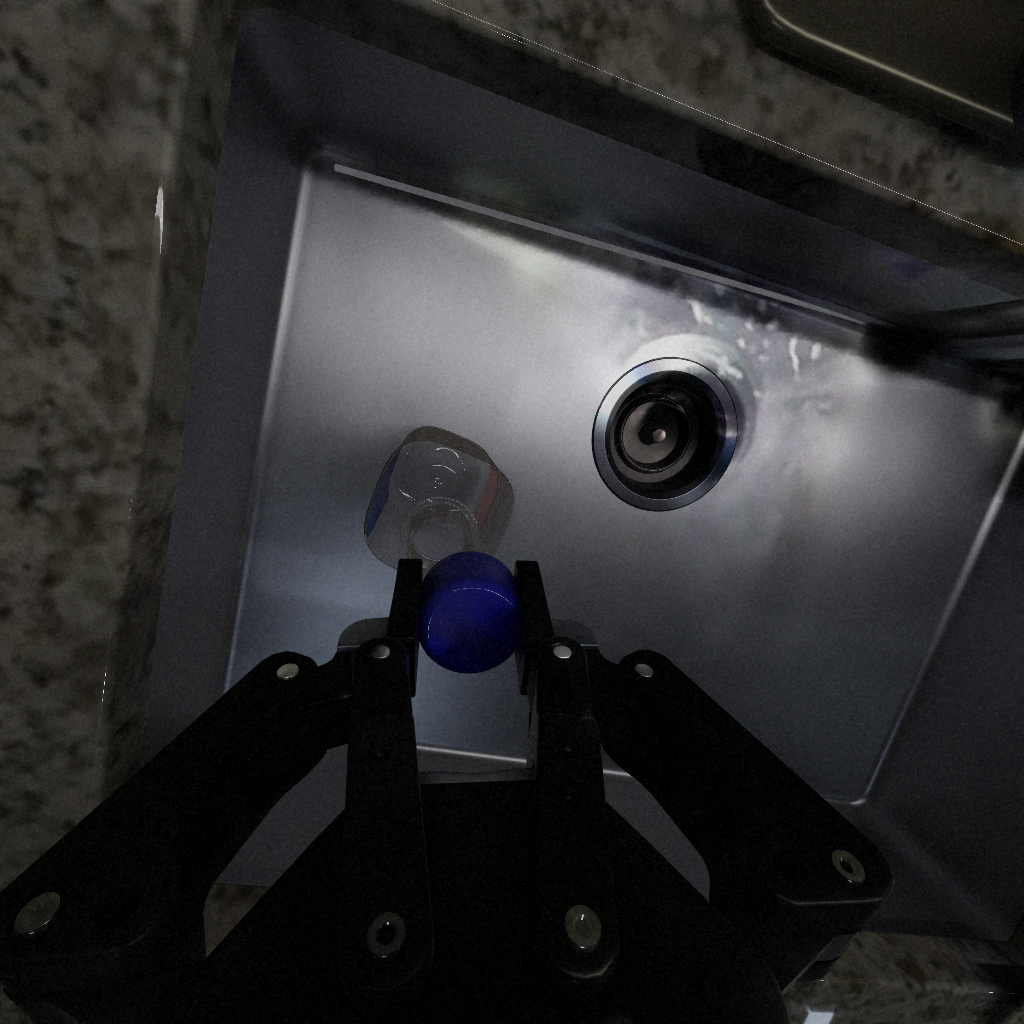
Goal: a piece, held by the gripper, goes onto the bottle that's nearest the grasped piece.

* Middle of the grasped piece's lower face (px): (469, 595)
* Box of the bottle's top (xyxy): [405, 516, 474, 580]
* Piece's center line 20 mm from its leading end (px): (471, 627)
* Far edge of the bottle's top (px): (443, 580)
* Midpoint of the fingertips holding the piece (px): (469, 584)
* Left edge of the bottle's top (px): (405, 551)
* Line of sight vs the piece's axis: 27 degrees
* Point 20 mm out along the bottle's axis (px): (440, 566)
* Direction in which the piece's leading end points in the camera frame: [-0.11, -0.30, 0.95]
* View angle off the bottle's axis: 17 degrees
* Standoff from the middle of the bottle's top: 30.6 mm
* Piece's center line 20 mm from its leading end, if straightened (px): (473, 623)
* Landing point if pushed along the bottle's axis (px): (464, 564)
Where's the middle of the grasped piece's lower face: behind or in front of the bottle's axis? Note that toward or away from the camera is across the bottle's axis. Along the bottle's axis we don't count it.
Behind
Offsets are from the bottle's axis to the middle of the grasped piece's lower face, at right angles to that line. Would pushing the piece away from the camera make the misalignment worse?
Yes
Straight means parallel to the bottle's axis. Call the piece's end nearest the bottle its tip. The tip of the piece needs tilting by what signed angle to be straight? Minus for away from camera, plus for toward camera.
-4°
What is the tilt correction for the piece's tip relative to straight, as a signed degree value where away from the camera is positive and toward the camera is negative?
+4°
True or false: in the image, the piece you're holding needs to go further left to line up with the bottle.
True
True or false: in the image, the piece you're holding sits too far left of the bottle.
False
